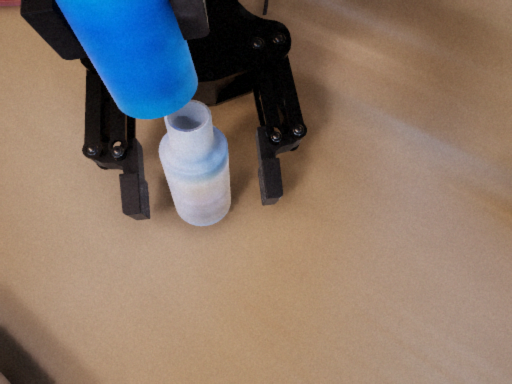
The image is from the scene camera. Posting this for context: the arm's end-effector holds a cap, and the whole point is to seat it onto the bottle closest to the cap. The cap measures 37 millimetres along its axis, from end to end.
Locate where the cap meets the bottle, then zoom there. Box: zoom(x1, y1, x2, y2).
zoom(80, 0, 270, 190)
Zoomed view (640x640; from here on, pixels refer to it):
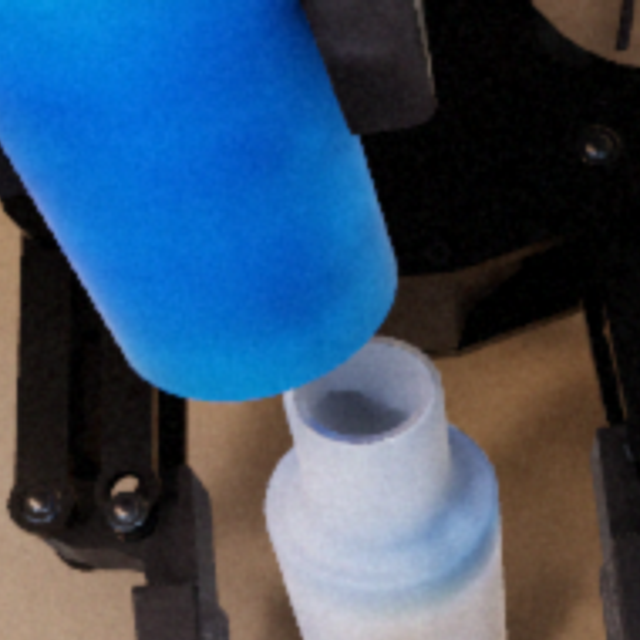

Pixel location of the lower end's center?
(257, 295)

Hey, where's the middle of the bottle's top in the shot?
(363, 391)

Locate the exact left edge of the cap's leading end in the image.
(117, 332)

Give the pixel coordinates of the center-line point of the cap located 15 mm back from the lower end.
(196, 153)

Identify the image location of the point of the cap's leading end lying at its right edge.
(395, 258)

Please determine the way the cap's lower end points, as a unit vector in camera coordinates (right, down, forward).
[0.10, 0.52, 0.85]

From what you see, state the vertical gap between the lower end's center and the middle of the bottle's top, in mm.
14

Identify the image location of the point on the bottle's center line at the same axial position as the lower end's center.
(344, 286)

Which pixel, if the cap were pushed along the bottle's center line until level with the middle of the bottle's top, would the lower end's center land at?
(284, 400)

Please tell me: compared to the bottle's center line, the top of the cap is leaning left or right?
Left

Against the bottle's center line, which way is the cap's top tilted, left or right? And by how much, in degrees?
7° left

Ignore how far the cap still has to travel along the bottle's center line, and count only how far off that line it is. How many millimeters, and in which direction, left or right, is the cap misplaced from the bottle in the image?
8 mm, left

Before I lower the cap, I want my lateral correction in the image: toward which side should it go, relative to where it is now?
The right.
